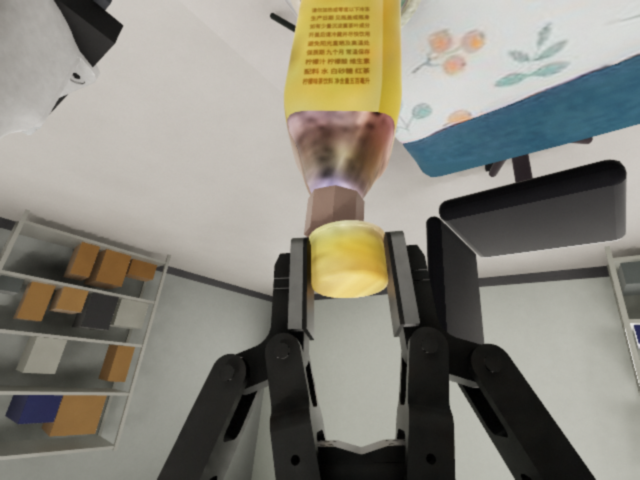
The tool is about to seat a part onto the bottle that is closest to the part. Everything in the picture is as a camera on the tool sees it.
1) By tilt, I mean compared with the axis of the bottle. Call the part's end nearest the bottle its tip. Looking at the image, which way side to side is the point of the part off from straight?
Left

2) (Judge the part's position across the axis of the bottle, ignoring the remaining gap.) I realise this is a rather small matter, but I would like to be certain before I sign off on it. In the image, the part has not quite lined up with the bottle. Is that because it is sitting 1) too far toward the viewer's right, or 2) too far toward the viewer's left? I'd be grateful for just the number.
1

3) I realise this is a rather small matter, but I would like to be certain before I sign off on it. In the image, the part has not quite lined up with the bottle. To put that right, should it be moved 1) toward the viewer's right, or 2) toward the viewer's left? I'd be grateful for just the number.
2

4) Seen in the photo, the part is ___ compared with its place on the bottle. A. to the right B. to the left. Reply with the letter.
A

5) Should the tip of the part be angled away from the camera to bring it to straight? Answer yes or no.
no

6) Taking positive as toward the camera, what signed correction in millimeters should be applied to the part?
-6.6 mm
